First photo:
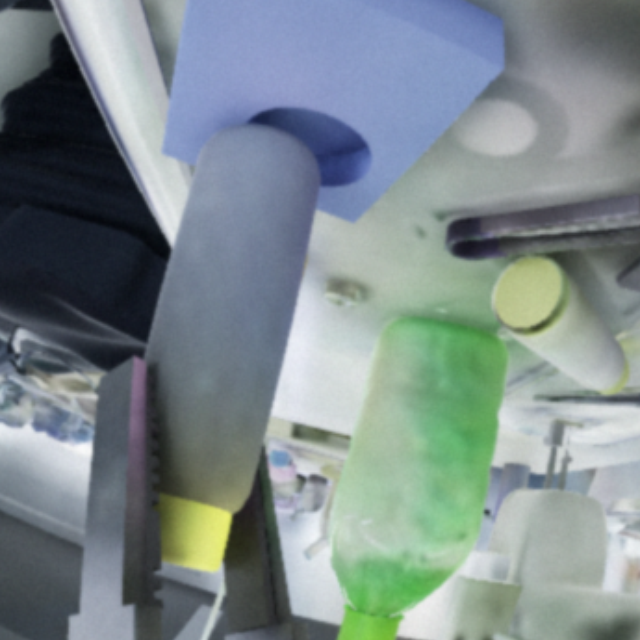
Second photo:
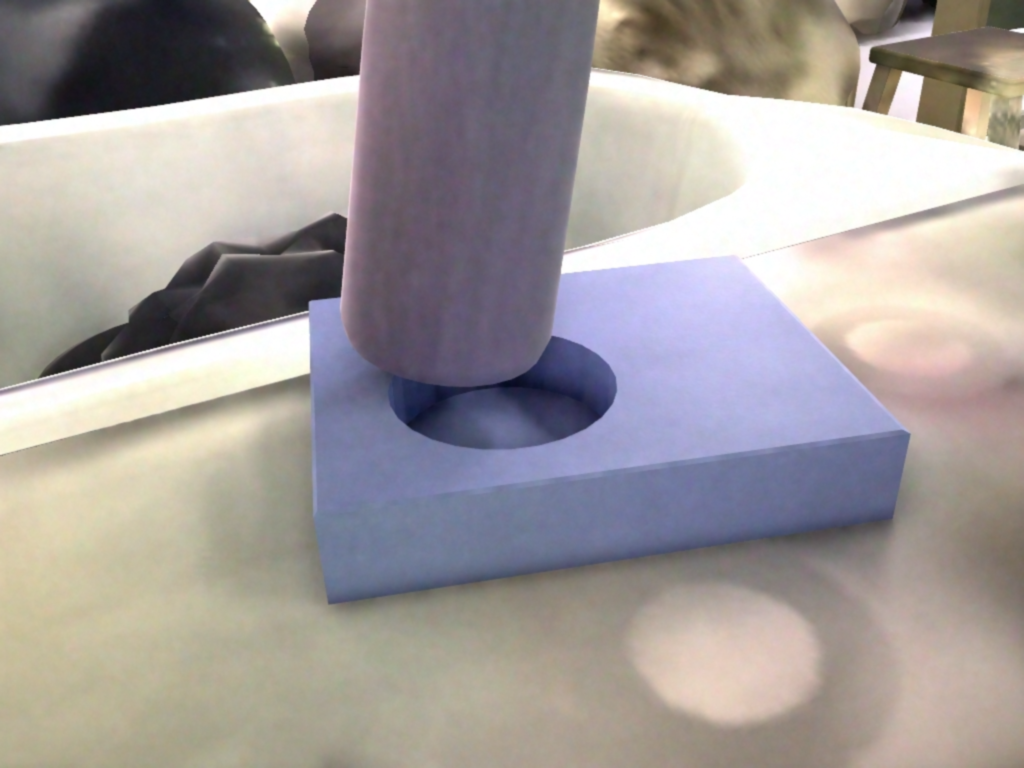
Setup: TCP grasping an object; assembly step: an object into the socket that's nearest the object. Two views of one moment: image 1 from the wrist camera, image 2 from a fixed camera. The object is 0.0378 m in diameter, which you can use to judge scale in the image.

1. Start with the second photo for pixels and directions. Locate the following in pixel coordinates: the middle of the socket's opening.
[502, 384]
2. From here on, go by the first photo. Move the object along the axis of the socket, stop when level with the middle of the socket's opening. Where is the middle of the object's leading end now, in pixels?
[265, 151]
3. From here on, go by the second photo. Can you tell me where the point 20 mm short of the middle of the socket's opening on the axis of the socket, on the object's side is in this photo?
[498, 280]
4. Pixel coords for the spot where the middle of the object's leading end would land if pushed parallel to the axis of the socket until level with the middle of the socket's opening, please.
[446, 359]
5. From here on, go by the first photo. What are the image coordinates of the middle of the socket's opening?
[306, 150]
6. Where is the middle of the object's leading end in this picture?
[261, 163]
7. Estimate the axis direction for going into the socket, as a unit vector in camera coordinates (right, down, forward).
[0.28, -0.88, 0.38]
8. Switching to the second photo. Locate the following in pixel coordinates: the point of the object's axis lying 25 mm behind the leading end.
[459, 207]
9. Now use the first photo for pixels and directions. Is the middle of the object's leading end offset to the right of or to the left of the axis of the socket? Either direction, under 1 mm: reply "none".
left
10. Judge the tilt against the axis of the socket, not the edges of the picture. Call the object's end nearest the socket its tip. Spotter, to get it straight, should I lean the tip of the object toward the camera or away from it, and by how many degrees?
Toward the camera, 9°
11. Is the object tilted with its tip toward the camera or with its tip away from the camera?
It's tilted 9° with its tip away from the camera.
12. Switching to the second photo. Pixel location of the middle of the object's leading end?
[445, 336]
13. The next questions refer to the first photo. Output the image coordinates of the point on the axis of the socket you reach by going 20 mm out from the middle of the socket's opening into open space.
[291, 207]
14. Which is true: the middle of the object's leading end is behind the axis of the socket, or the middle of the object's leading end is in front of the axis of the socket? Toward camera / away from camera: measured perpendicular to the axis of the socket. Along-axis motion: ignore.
behind
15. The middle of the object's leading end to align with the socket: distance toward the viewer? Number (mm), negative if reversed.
7.0
